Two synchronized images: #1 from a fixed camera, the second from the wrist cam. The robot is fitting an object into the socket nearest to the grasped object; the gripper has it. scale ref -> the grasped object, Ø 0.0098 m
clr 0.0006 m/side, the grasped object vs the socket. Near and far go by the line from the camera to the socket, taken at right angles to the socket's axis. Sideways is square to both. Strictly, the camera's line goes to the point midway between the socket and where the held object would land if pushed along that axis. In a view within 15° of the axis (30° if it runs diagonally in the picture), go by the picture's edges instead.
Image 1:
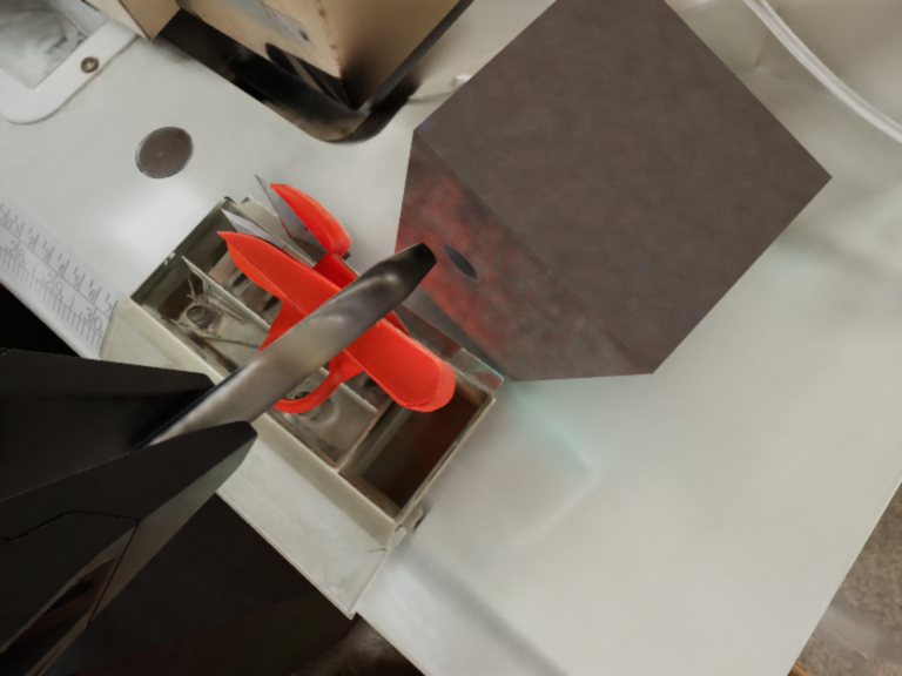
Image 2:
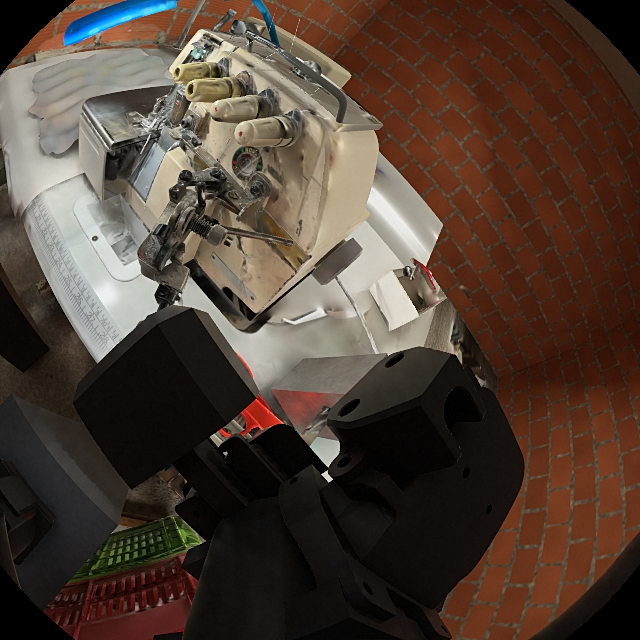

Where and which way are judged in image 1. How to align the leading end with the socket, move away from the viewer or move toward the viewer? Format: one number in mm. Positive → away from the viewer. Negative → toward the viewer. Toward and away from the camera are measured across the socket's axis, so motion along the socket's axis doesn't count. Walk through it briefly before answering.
Image 1: leading end at [427, 253], socket at [461, 262]
Image 2: leading end at [328, 410], socket at [328, 411]
Let g be the gap along the axis, d the offset away from image 1's camera, and s the offset downward in image 1
s ≈ -6.9 mm
In image 1 it looks 3.9 mm out along the axis: 0.97 g + 0.25 d + 0.01 s = 3.9
In image 2 it looks 0.0 mm across the axis (right is positive): -0.69 d + 0.72 s = 0.0
Solving: g = 5.9 mm, d = -7.2 mm
Answer: 7.2

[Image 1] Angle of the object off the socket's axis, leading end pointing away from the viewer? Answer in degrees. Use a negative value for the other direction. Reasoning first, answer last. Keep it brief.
If it were straight, the object would be seen about 77° from end-on
It's seen about 70° from end-on
Its rear end leans 77 - 70 = 7° toward the viewer, so its leading end points away from the viewer
Answer: 7

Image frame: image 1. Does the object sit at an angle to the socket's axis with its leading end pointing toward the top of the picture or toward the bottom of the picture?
Down
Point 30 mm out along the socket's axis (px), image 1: [369, 352]
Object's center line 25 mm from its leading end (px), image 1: [338, 322]
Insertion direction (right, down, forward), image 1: [0.70, -0.70, 0.15]
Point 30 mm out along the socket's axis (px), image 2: [306, 436]
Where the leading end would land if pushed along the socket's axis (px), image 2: [332, 405]
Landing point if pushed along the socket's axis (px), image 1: [446, 235]
